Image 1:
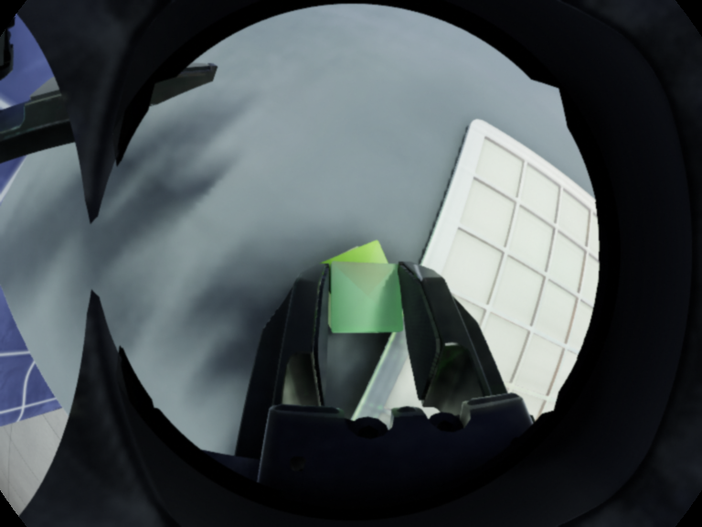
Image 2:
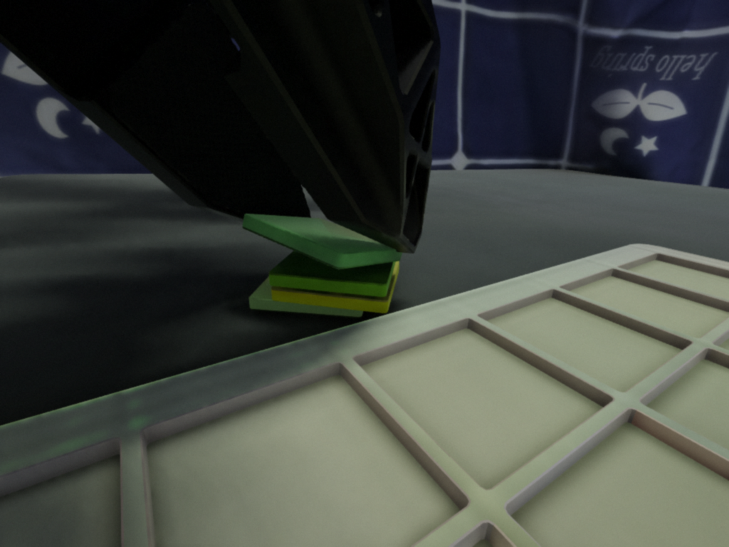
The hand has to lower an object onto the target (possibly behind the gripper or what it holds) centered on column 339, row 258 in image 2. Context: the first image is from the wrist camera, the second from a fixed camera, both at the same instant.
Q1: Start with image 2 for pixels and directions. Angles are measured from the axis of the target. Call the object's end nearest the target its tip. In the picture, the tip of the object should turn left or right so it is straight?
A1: right

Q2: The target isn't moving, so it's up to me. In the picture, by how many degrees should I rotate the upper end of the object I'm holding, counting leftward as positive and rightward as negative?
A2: 13°

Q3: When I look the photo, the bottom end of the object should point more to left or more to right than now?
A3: right

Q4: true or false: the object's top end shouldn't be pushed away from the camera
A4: true

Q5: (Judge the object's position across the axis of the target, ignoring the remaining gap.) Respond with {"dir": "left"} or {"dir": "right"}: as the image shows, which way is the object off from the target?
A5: {"dir": "left"}

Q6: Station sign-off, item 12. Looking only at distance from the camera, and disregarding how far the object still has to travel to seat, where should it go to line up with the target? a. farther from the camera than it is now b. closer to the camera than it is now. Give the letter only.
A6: a

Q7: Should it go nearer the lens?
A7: No
